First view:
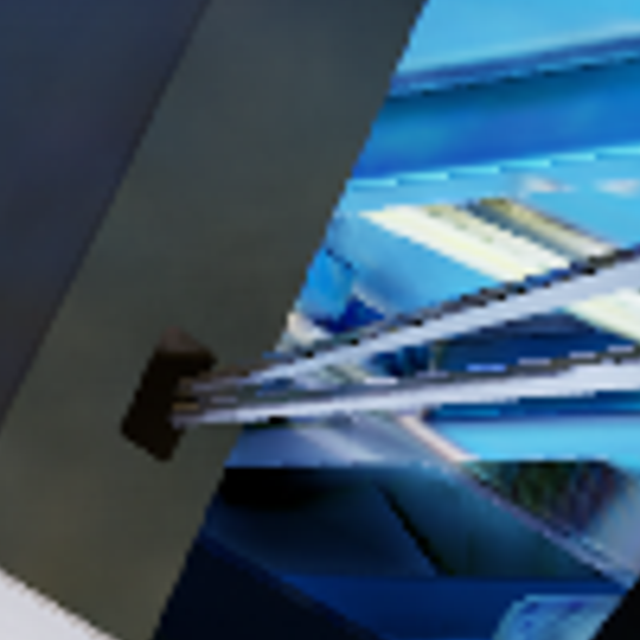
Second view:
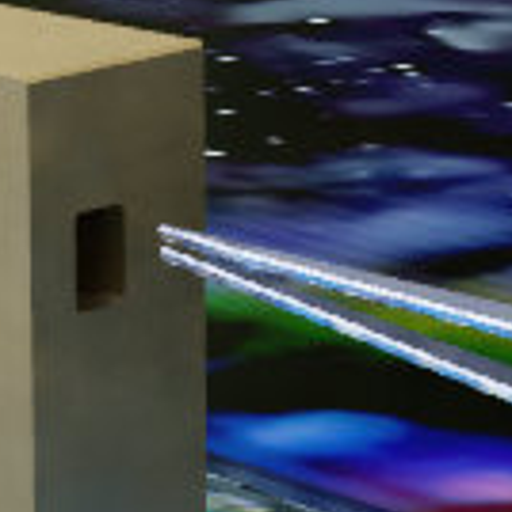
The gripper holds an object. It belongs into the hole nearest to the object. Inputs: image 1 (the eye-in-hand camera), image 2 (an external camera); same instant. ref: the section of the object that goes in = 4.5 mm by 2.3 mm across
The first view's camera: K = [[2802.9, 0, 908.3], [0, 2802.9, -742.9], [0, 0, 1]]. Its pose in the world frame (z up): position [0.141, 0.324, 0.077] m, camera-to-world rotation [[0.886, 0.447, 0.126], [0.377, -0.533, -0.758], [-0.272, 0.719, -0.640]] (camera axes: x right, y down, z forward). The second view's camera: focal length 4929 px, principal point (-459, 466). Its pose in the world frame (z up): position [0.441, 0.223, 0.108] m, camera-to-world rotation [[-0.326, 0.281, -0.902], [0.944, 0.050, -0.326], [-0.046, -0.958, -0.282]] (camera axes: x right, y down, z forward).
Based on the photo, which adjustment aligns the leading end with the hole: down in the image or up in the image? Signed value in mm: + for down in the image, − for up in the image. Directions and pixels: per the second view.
2
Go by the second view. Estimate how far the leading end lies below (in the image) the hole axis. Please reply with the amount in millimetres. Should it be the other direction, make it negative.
-2
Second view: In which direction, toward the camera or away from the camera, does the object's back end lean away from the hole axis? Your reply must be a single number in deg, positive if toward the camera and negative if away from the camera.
-7
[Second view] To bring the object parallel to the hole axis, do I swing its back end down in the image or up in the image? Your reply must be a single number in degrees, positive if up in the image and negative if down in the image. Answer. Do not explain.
4
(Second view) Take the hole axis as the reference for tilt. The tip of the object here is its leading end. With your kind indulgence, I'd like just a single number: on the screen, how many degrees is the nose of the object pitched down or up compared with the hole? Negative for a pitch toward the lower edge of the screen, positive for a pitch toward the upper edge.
+4°
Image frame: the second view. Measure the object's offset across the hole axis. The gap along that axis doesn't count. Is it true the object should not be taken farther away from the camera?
Yes
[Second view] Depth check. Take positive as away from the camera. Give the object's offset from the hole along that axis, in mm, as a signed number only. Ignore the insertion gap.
+1
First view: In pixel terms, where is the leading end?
(178, 402)
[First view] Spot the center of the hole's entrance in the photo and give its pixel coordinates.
(168, 393)
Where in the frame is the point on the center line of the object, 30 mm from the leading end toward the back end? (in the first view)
(564, 330)
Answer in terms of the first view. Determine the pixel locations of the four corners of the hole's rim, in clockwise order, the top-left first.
(168, 320), (217, 355), (168, 466), (116, 432)
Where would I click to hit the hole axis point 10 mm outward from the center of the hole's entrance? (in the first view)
(288, 398)
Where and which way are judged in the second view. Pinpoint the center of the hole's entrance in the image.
(100, 258)
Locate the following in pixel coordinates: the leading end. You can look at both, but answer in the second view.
(162, 242)
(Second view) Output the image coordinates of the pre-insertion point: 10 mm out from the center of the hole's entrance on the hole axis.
(216, 285)
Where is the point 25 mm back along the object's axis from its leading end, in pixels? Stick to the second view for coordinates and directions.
(496, 347)
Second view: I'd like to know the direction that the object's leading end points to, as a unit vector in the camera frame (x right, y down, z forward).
[-0.69, -0.28, 0.67]
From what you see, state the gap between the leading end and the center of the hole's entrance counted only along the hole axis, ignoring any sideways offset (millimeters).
4 mm
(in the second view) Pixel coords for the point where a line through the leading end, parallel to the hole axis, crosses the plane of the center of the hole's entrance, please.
(121, 232)
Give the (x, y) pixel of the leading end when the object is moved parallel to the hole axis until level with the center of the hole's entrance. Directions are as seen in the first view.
(135, 400)
